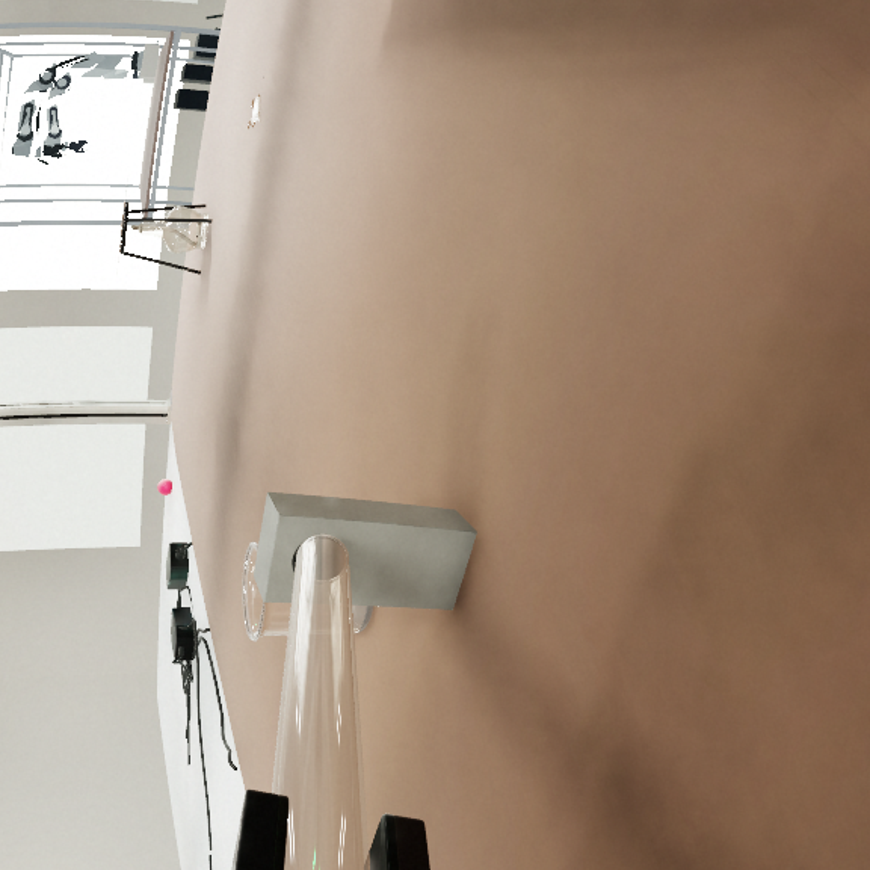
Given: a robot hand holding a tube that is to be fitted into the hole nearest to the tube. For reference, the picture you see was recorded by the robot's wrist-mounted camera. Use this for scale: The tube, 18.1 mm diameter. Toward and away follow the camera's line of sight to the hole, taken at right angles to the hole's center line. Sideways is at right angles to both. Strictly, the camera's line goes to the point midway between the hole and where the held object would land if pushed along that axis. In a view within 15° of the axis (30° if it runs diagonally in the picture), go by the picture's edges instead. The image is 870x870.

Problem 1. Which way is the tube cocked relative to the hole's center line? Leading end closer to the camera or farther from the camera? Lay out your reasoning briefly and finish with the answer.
Leading end at (322, 558)
50 mm back along its center line: (321, 620)
If it were straight, that would be at (366, 636)
The difference has a component of 31.4 px closer to the camera
At about 2.82 px/mm, that's 31.4 / 2.82 = 11.1 mm
Its rear end leans asin(11.1 / 50) = 13° that way, so its leading end points farther from the camera
Final answer: farther

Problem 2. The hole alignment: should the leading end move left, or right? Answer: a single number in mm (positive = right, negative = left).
-1.4

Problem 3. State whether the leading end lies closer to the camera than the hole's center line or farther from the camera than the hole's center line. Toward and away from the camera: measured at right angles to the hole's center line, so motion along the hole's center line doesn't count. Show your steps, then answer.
Leading end at (322, 558), hole at (319, 560)
Gap along the axis ≈ 2.7 mm
Pushed straight in, it lands at (320, 555)
Its miss has a component of 3.7 px closer to the camera
Scale that way ≈ 2.47 px/mm
Offset = 3.7 / 2.47 = 1.5 mm
Final answer: closer

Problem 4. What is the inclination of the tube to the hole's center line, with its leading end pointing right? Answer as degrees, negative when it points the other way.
10
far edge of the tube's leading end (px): (333, 580)
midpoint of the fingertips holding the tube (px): (320, 846)
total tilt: 17 degrees
